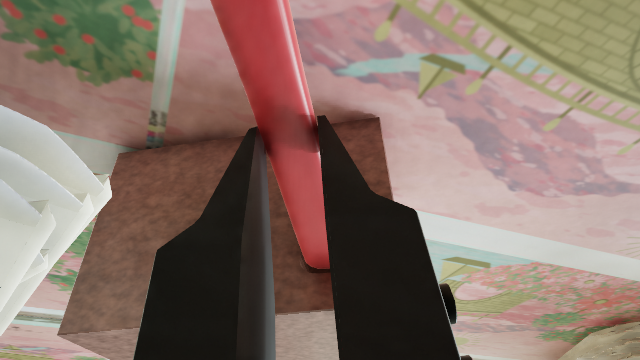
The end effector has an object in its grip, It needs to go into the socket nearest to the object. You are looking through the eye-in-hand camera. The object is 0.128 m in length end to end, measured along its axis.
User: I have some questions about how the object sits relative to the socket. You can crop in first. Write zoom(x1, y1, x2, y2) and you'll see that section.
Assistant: zoom(240, 180, 390, 330)
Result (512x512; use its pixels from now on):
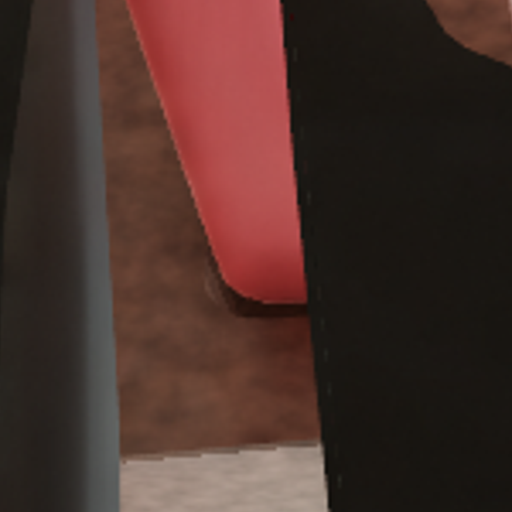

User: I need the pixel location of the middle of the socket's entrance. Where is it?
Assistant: (303, 262)

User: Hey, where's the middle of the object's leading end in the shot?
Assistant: (306, 291)

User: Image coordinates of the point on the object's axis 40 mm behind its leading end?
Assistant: (235, 54)

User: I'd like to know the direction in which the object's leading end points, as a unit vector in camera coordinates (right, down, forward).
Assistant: [0.15, 0.60, 0.79]

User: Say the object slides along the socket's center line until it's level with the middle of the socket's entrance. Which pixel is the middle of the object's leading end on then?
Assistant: (309, 298)

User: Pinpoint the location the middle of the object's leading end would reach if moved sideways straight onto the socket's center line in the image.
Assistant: (301, 255)

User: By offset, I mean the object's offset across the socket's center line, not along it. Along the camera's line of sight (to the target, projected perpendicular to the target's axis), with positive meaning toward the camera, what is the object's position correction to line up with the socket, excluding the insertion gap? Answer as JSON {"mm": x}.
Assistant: {"mm": -3.8}

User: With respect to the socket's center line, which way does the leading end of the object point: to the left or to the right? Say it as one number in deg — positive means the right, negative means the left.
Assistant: -1
